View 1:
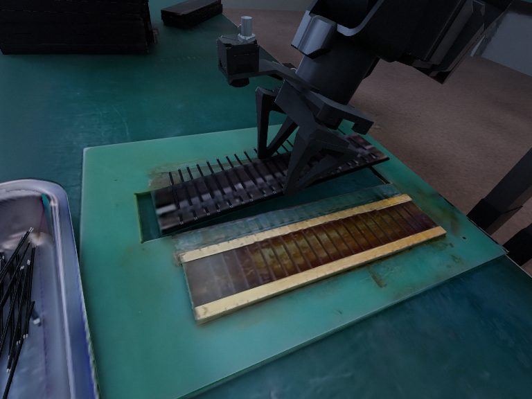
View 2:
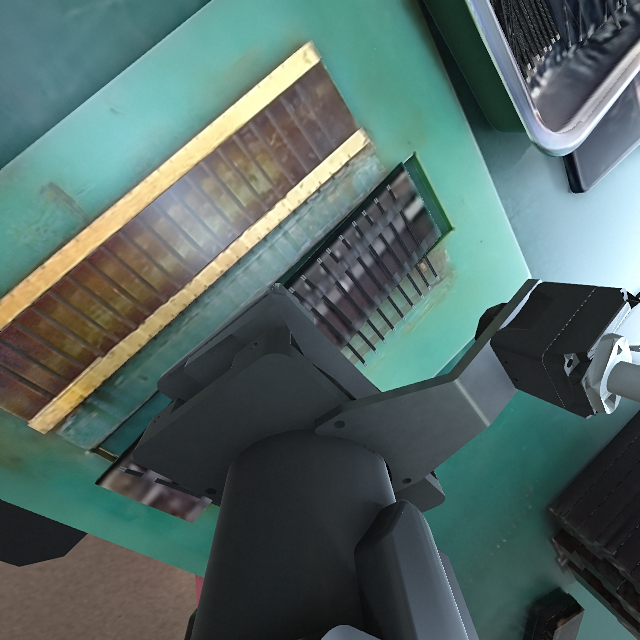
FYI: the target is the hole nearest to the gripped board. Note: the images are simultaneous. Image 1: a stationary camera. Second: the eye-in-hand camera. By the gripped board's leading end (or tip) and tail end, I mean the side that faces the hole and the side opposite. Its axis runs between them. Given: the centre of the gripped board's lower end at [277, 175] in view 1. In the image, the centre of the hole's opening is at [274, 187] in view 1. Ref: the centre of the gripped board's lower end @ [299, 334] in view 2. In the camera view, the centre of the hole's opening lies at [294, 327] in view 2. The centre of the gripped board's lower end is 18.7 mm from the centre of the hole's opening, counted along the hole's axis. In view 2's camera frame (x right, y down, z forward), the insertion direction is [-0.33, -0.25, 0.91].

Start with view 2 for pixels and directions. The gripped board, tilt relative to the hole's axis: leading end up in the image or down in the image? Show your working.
Leading end at [299, 334]
10 mm back along its center line: [305, 338]
If it were straight, that would be at [303, 339]
The difference has a component of 0.6 px up in the image
At about 1.48 px/mm, that's 0.6 / 1.48 = 0.4 mm
Its tail end leans asin(0.4 / 10) = 2° that way, so its leading end points down in the image
=> Down

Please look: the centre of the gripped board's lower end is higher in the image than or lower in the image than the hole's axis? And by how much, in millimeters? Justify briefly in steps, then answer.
Leading end at [299, 334], hole at [294, 327]
Gap along the axis ≈ 18.7 mm
Pushed straight in, it lands at [293, 326]
Its miss has a component of 0.2 px up in the image
Scale that way ≈ 1.31 px/mm
Offset = 0.2 / 1.31 = 0.2 mm
=> Higher, 0.2 mm

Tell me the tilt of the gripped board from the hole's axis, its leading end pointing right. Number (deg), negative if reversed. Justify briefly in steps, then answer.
Leading end at [299, 334]
10 mm back along its center line: [305, 338]
If it were straight, that would be at [303, 339]
The difference has a component of 1.7 px right
At about 1.51 px/mm, that's 1.7 / 1.51 = 1.1 mm
Its tail end leans asin(1.1 / 10) = 6° that way, so its leading end points left
=> -6

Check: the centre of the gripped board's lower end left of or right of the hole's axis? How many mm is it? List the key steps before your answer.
Leading end at [299, 334], hole at [294, 327]
Gap along the axis ≈ 18.7 mm
Pushed straight in, it lands at [293, 326]
Its miss has a component of 1.0 px left
Scale that way ≈ 1.33 px/mm
Offset = 1.0 / 1.33 = 0.8 mm
=> Left, 0.8 mm

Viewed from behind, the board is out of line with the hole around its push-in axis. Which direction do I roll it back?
Clockwise

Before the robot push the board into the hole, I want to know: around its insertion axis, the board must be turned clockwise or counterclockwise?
Clockwise
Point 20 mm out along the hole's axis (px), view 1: [276, 174]
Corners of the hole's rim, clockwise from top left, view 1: [135, 193], [357, 152], [389, 182], [142, 242]
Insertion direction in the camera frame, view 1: [-0.11, 0.71, 0.70]
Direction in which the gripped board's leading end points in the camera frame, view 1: [0.01, 0.71, 0.71]
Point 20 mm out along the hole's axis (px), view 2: [301, 335]
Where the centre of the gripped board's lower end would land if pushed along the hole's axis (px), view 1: [275, 187]

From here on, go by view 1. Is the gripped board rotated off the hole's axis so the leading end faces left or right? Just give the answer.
Right
